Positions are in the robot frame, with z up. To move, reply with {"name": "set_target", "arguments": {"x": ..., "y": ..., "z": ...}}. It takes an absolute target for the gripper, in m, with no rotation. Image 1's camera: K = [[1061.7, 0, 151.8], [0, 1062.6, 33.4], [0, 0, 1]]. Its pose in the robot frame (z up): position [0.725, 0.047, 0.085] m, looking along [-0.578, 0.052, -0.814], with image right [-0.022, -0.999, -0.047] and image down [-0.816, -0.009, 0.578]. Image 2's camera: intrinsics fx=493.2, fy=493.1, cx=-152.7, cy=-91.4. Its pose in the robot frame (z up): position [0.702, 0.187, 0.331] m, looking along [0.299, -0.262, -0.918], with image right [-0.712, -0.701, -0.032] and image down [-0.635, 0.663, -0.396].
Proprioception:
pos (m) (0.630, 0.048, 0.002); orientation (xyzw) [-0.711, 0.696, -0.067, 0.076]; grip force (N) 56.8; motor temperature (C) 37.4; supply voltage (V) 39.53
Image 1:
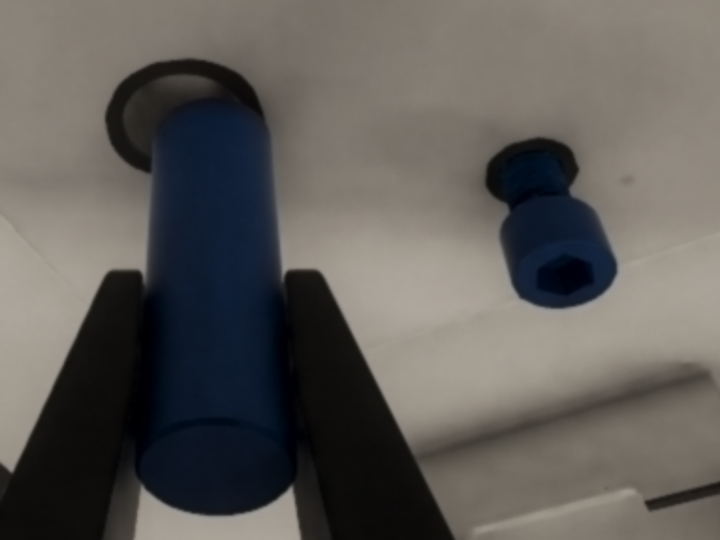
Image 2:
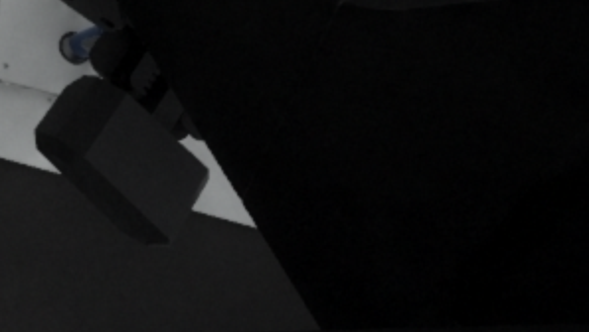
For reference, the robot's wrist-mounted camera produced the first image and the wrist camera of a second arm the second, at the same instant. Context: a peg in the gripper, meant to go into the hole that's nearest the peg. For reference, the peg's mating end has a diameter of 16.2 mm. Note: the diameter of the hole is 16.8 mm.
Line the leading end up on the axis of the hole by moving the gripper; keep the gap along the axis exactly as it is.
{"name": "set_target", "arguments": {"x": 0.632, "y": 0.052, "z": 0.002}}
